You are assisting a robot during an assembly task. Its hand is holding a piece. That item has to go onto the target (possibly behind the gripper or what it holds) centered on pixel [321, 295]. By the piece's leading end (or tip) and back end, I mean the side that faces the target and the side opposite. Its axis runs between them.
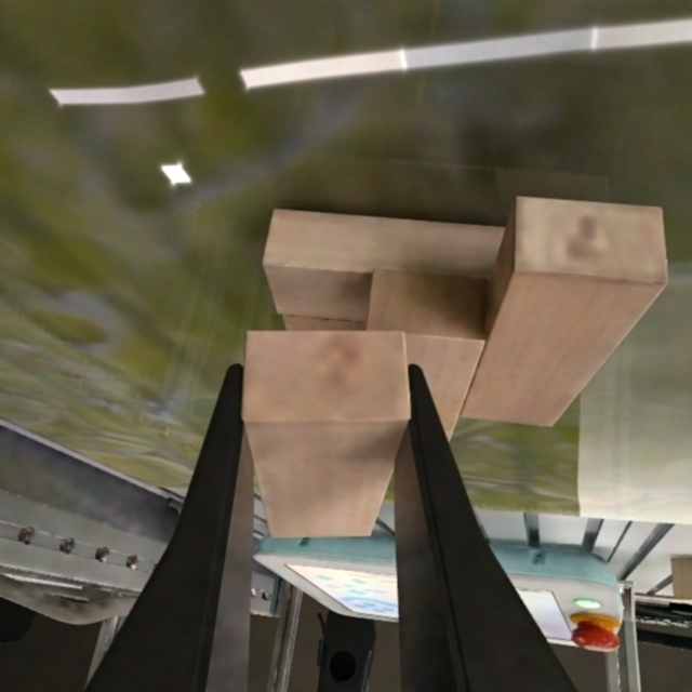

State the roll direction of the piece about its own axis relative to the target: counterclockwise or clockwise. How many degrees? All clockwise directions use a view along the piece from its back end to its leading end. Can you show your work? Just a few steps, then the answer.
Across its leading end, its midline runs from (262, 422) to (381, 421)
Matched to the target, that would run from (262, 424) to (381, 420)
So it's rolled about 4° clockwise
Answer: 4 degrees clockwise
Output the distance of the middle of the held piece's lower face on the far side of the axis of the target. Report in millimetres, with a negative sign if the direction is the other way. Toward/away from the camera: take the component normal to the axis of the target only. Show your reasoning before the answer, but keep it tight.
Leading end at (322, 422), target at (321, 295)
Gap along the axis ≈ 32.8 mm
Pushed straight on, it lands at (343, 282)
Its miss has a component of 16.5 px towards the camera
Scale that way ≈ 2.13 px/mm
Offset = 16.5 / 2.13 = 7.7 mm
Answer: -7.7
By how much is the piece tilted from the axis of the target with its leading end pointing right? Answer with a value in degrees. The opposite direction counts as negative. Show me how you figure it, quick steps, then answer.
Leading end at (322, 422)
10 mm back along its center line: (322, 470)
If it were straight, that would be at (314, 470)
The difference has a component of 7.5 px right
At about 5.13 px/mm, that's 7.5 / 5.13 = 1.5 mm
Its back end leans asin(1.5 / 10) = 9° that way, so its leading end points left
Answer: -9
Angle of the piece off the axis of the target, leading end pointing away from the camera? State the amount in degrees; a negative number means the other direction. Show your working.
If it were straight, the piece would be seen about 73° from end-on
It's seen about 68° from end-on
Its back end leans 73 - 68 = 5° towards the camera, so its leading end points away from the camera
Answer: 5
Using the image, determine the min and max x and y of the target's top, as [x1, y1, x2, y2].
[260, 262, 375, 324]
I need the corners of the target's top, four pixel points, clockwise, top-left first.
(260, 262), (375, 272), (374, 324), (275, 314)
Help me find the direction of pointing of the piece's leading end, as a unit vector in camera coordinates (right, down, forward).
[-0.03, -0.88, 0.48]
